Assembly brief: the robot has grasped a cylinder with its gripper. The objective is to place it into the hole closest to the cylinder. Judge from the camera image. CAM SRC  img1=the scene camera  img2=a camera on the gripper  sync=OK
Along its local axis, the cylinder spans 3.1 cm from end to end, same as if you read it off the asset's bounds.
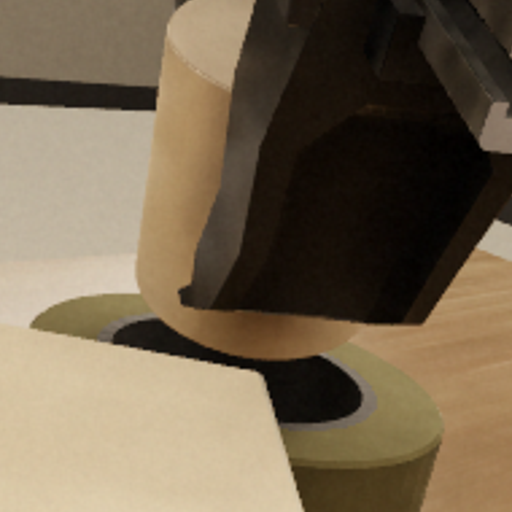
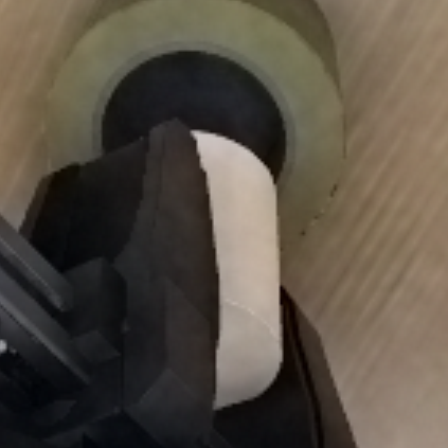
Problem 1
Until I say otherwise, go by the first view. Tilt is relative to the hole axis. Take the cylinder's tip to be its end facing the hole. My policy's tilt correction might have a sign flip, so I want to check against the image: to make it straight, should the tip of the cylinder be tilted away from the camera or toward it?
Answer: The tip should be tilted toward the camera.
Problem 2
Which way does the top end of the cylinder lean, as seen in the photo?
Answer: Left
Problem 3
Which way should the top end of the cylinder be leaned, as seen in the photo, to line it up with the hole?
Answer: Right
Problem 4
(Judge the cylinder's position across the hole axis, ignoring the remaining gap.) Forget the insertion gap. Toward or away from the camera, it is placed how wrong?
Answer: Too much toward the camera
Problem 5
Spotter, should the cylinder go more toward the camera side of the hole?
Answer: No
